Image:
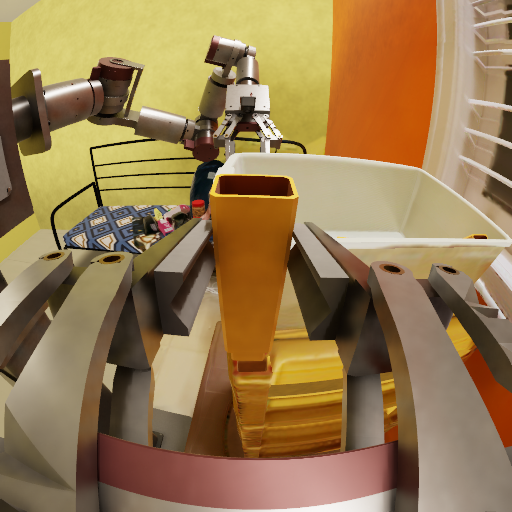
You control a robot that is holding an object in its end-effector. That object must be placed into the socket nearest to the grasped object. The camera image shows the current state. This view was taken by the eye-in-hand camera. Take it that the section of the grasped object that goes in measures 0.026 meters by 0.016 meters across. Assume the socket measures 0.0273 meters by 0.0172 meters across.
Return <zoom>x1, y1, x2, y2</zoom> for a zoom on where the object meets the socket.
<zoom>160, 260, 330, 430</zoom>
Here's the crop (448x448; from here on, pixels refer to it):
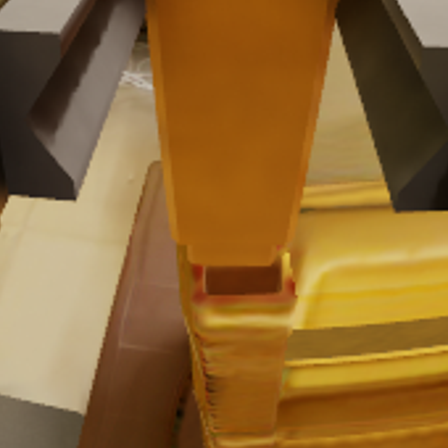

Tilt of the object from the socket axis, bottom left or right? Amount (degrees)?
left, 1°

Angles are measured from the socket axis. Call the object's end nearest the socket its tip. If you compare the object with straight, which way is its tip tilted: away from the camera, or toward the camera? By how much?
Away from the camera, 7 degrees

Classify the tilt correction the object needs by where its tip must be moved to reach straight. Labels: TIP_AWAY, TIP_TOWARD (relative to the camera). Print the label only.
TIP_TOWARD

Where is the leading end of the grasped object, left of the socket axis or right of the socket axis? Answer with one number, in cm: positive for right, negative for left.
-0.38

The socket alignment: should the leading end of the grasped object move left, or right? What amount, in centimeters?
right, 0.38 cm

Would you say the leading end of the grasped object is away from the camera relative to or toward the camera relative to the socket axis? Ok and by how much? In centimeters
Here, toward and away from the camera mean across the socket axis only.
toward, 0.66 cm

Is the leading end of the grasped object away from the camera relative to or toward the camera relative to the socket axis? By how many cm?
toward, 0.66 cm

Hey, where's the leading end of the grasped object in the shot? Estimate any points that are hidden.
(231, 242)

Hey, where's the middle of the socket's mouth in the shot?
(243, 274)

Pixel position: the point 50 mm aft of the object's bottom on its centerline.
(234, 151)

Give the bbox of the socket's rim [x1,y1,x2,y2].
[203, 252, 284, 296]

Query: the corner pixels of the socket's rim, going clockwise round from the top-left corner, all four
(203, 254), (280, 252), (284, 293), (203, 296)

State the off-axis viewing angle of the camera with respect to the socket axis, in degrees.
31°

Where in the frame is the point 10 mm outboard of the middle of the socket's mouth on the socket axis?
(243, 259)

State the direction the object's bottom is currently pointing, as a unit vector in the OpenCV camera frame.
[-0.04, 0.75, 0.66]

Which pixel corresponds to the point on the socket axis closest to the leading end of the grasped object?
(243, 225)

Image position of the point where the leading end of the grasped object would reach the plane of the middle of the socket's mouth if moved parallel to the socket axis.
(231, 290)

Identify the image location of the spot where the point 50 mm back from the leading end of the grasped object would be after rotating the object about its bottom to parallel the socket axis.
(230, 131)
